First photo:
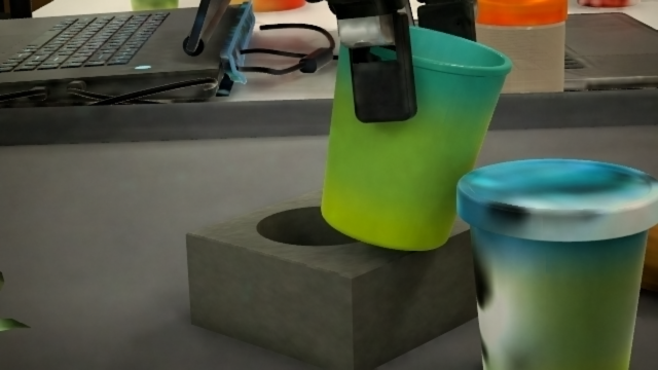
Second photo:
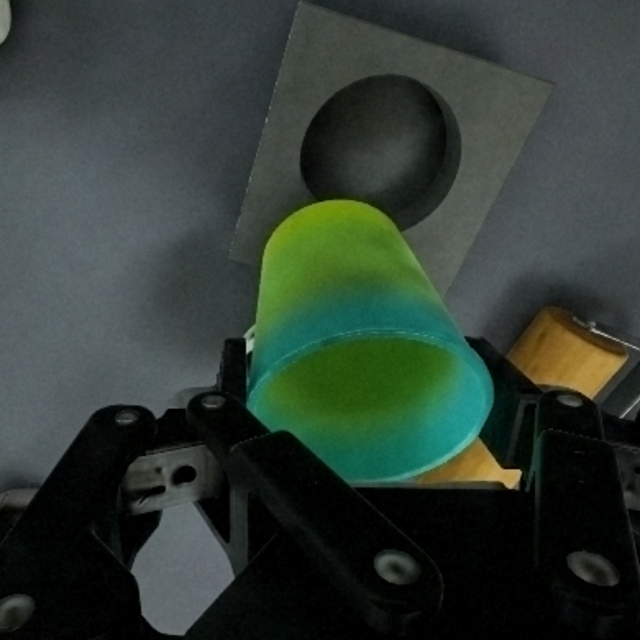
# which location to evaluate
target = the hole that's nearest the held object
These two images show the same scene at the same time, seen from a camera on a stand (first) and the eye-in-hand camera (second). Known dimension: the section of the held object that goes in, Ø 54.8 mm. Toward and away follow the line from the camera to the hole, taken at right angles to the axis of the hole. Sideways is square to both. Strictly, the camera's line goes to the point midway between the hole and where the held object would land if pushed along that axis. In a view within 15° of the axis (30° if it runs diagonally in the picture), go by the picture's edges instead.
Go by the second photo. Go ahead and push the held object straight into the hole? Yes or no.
No. Tilt the held object's back end 13° to the near side, pivoting on its leading end. Move the held object 27 mm right and 25 mm to the near side. Then slide it straight in.
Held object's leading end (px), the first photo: (383, 227)
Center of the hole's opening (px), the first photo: (322, 225)
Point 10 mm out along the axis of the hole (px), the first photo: (322, 202)
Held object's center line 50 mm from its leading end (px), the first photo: (411, 106)
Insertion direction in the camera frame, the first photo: [0.03, 0.96, 0.27]
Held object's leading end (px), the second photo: (331, 259)
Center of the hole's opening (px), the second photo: (379, 161)
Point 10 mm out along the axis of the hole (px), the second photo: (383, 168)
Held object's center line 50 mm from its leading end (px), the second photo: (351, 354)
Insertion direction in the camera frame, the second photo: [0.07, -0.49, 0.87]
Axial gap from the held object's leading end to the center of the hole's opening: 7 mm
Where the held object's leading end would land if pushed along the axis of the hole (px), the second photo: (330, 252)
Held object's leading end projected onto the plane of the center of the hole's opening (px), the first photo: (384, 244)
